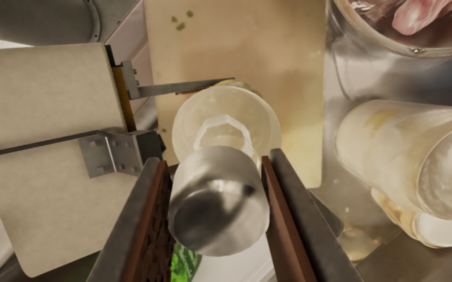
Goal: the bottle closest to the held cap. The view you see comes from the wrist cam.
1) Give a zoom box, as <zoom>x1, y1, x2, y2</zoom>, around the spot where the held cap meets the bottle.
<zoom>130, 70, 300, 240</zoom>
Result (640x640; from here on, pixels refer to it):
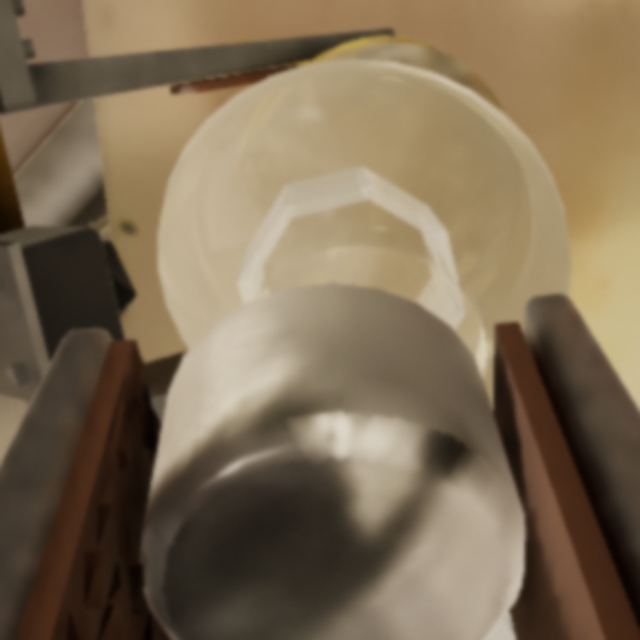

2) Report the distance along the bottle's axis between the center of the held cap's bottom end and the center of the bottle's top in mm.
15.2 mm

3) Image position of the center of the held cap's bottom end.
(328, 422)

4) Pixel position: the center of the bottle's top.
(351, 298)

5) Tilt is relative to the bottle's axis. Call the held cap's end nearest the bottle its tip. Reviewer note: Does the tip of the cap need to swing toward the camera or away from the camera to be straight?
The tip needs to swing 15.1° away from the camera.

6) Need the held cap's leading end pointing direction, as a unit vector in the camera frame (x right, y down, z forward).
[-0.07, -0.48, 0.87]

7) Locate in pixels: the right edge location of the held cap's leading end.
(487, 406)

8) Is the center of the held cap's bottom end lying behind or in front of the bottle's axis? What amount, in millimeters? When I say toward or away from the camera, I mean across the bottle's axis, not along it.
Behind, 7.4 mm

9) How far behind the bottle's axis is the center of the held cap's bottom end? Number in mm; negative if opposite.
7.4

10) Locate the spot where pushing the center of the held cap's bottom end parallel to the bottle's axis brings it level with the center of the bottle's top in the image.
(325, 367)
